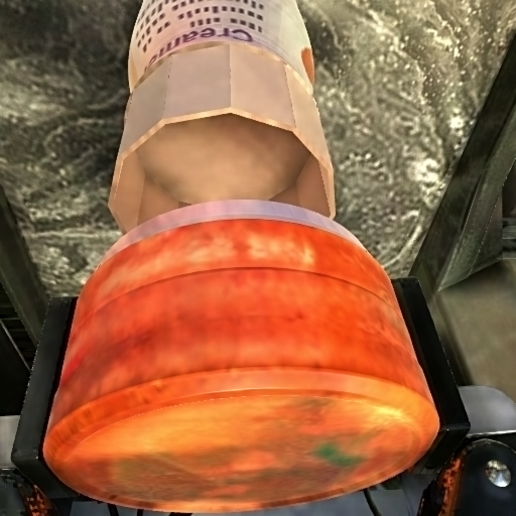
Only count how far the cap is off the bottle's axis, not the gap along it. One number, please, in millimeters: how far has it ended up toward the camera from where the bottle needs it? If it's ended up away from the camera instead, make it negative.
+1 mm

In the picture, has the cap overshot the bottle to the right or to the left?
It has overshot to the right.

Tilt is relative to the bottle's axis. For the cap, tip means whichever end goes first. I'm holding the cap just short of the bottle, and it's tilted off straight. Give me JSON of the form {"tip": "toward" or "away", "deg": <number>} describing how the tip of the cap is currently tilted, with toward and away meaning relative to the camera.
{"tip": "toward", "deg": 3}

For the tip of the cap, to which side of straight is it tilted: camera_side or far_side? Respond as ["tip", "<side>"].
["tip", "camera_side"]

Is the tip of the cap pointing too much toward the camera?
Yes
